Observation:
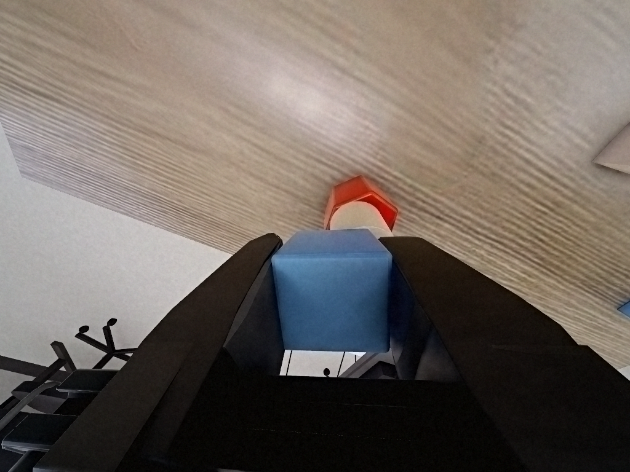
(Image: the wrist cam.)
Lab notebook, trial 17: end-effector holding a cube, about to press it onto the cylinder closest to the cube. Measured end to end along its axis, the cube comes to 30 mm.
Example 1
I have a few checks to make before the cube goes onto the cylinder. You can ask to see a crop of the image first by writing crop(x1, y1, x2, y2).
crop(210, 190, 450, 430)
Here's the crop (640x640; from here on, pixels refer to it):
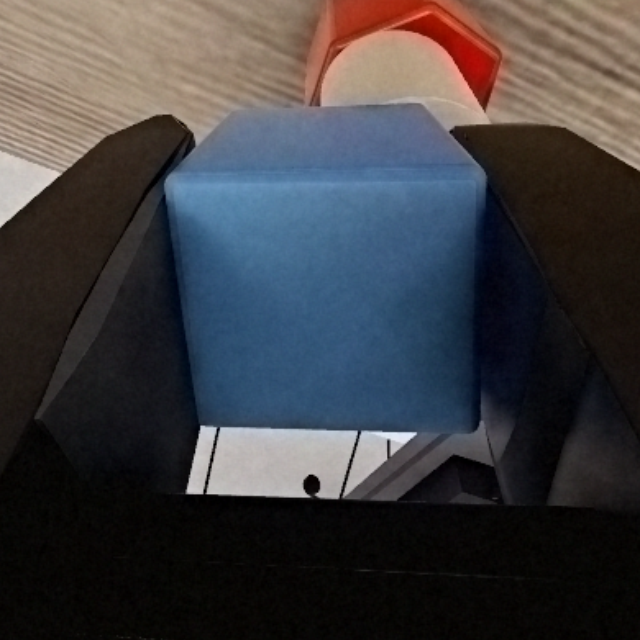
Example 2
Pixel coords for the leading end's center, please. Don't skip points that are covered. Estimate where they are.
(328, 195)
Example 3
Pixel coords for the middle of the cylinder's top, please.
(411, 178)
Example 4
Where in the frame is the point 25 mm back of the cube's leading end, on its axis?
(326, 284)
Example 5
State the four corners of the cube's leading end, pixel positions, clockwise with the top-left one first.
(226, 109), (426, 99), (426, 277), (243, 279)
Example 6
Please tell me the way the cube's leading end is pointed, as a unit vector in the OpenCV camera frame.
[0.10, -0.23, 0.97]
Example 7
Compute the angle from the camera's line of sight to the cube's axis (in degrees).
22°
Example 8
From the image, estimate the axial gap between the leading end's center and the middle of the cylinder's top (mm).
4 mm
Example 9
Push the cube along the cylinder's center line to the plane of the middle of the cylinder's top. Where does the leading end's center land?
(328, 178)
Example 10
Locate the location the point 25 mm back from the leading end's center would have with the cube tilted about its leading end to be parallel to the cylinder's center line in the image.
(332, 338)
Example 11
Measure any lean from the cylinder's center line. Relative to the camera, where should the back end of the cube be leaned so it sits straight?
Away from the camera
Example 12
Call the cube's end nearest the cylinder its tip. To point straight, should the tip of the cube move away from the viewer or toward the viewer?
toward
